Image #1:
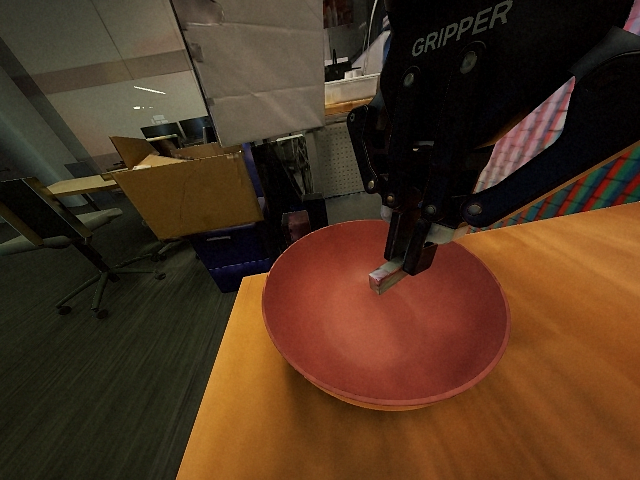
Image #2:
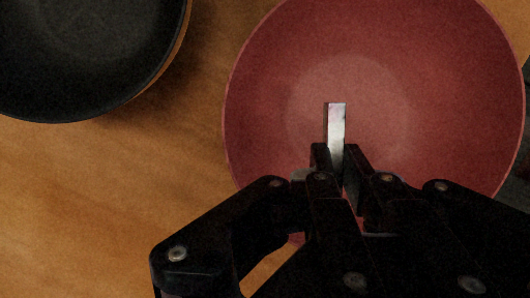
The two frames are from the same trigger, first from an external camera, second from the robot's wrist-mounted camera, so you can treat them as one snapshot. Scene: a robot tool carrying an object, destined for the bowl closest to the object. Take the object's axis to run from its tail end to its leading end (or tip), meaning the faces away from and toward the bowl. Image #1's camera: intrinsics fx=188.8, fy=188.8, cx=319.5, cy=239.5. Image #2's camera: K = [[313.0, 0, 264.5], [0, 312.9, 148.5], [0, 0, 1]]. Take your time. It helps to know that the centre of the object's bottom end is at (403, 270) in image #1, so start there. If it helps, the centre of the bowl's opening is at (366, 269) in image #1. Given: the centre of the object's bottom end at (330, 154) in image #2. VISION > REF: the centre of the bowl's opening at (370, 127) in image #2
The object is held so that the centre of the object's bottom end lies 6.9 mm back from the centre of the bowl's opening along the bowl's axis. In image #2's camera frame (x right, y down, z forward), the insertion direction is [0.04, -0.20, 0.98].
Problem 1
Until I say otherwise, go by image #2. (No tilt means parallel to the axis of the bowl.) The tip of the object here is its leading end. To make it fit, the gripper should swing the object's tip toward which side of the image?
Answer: Right

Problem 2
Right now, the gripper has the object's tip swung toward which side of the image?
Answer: Left

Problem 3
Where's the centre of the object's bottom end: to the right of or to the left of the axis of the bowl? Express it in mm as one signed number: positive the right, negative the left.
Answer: -23

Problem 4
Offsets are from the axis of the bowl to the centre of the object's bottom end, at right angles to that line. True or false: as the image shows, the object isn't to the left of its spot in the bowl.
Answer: False

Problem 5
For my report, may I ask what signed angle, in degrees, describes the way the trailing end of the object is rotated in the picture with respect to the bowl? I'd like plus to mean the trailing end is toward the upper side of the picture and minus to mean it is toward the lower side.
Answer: +3°

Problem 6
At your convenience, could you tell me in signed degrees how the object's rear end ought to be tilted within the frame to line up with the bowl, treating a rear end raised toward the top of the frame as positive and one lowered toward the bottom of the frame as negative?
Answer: -3°

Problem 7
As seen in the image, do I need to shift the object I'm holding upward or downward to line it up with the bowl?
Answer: upward
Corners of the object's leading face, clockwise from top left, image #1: (369, 288), (423, 249), (435, 255), (379, 296)
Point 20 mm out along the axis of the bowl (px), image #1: (366, 249)
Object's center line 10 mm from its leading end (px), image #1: (404, 260)
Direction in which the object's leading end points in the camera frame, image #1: [0.22, 0.82, 0.53]
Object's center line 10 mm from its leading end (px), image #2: (334, 157)
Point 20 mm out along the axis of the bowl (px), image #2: (381, 133)
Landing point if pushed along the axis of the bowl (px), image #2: (328, 151)
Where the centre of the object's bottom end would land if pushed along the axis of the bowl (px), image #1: (402, 277)

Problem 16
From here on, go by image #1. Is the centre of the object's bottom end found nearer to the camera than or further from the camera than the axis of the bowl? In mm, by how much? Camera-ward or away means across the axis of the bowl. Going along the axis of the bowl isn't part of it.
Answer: Nearer, 5 mm
